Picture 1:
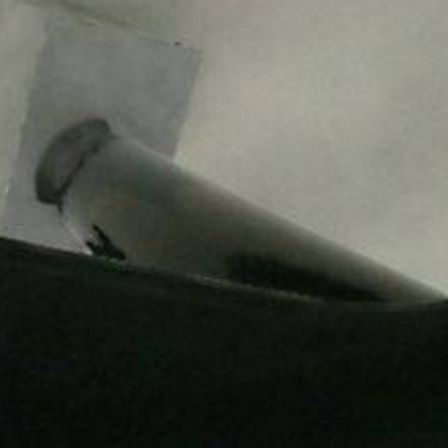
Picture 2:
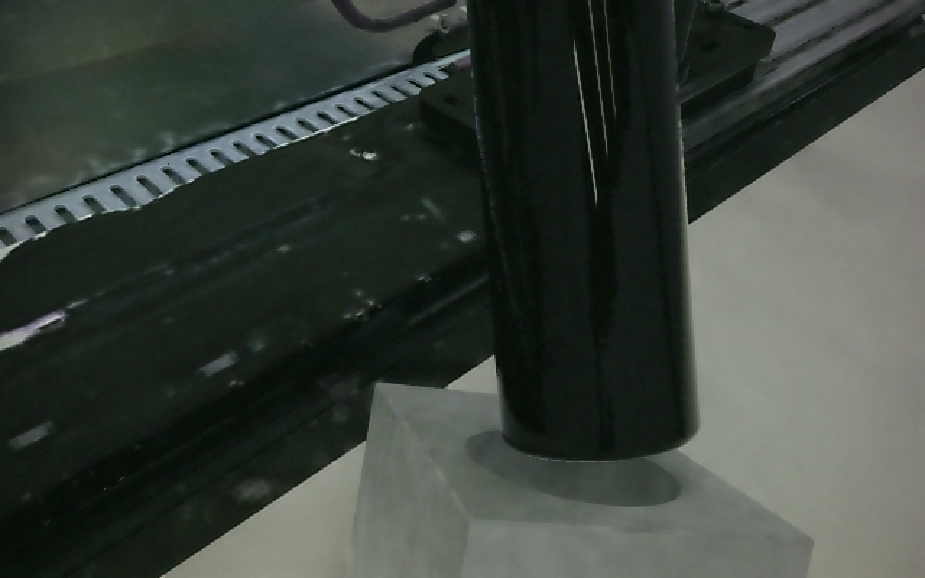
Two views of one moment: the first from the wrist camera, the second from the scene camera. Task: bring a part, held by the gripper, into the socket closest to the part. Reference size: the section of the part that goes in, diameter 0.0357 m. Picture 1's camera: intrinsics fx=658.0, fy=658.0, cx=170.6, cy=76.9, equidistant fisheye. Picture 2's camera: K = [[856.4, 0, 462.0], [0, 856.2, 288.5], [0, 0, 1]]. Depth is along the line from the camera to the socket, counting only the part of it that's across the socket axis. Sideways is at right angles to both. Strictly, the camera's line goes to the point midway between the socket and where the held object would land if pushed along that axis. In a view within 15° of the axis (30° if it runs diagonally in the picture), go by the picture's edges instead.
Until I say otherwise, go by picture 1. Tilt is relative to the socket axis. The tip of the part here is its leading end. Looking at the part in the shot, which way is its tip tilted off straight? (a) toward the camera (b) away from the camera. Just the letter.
b
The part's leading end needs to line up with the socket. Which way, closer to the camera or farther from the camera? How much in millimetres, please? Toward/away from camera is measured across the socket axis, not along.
closer, 4 mm
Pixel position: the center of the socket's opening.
x=91, y=175
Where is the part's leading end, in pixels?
x=107, y=188
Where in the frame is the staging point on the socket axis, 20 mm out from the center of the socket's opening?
x=119, y=198
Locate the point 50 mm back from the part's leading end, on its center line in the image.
x=160, y=232
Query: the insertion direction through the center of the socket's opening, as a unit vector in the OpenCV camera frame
[-0.53, -0.22, 0.82]
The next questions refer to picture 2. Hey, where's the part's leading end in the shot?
x=599, y=437
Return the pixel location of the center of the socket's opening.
x=571, y=463
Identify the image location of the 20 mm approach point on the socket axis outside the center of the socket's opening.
x=591, y=357
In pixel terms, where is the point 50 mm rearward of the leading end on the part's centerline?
x=579, y=160
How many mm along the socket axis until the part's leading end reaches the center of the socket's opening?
6 mm
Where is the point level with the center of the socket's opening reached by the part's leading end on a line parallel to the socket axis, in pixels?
x=593, y=468
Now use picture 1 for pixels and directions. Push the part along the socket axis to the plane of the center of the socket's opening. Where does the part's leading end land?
x=99, y=181
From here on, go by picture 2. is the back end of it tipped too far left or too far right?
left
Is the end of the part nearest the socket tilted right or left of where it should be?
right
